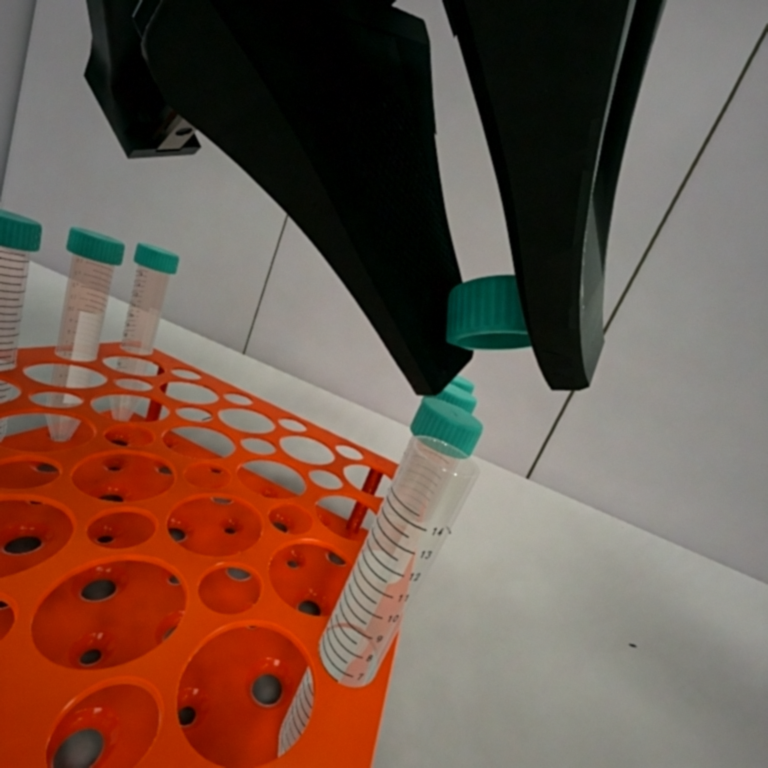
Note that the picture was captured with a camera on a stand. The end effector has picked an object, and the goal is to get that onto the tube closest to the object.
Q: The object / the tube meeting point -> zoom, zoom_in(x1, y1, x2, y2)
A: zoom_in(290, 240, 620, 570)
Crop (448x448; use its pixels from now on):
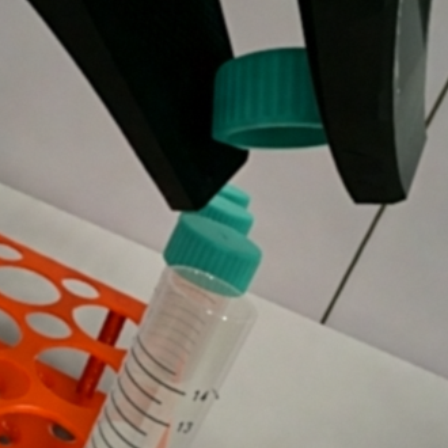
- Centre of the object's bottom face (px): [283, 138]
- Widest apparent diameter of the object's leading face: 149 px
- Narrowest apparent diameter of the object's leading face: 29 px
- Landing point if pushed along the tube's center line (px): [210, 291]
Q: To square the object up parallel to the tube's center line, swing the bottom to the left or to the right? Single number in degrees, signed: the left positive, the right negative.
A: +23
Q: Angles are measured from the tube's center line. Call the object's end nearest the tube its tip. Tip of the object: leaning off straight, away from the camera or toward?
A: Toward
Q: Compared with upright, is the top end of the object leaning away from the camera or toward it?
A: away
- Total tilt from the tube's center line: 27°
